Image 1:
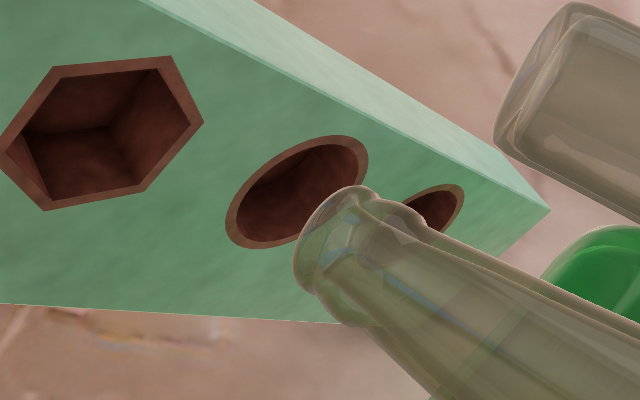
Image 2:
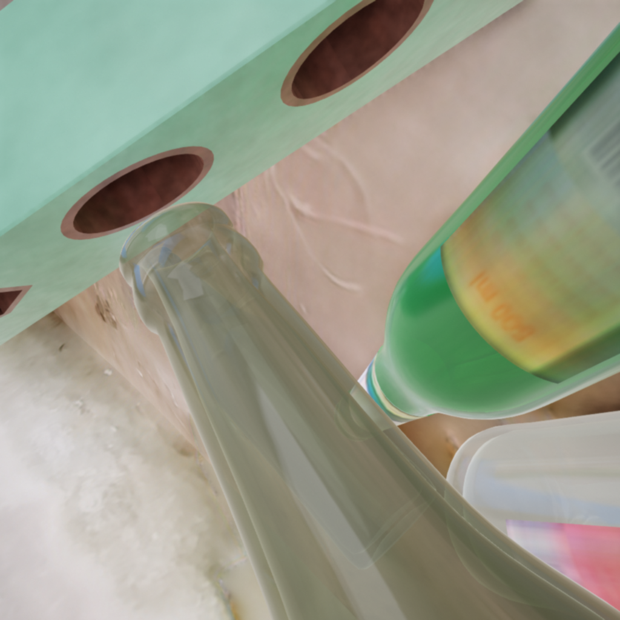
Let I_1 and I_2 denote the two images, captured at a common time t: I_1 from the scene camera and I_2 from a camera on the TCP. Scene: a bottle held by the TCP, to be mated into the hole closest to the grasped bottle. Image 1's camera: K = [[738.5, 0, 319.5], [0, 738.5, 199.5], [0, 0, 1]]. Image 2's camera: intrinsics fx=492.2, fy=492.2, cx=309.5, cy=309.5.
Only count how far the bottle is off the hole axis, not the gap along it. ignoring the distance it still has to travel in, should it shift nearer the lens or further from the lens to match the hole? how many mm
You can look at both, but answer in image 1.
nearer the lens, 0.6 mm
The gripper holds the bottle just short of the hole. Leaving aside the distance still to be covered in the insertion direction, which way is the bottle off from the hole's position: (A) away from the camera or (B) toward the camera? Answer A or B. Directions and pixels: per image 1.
A
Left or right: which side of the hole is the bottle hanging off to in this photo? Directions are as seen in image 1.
right
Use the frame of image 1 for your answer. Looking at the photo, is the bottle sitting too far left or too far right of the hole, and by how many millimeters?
Too far right, 0.8 mm
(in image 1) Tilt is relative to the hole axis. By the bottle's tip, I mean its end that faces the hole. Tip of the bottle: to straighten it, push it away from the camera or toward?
Toward
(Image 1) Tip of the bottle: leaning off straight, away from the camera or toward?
Away
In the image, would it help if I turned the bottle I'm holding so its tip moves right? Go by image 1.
Yes
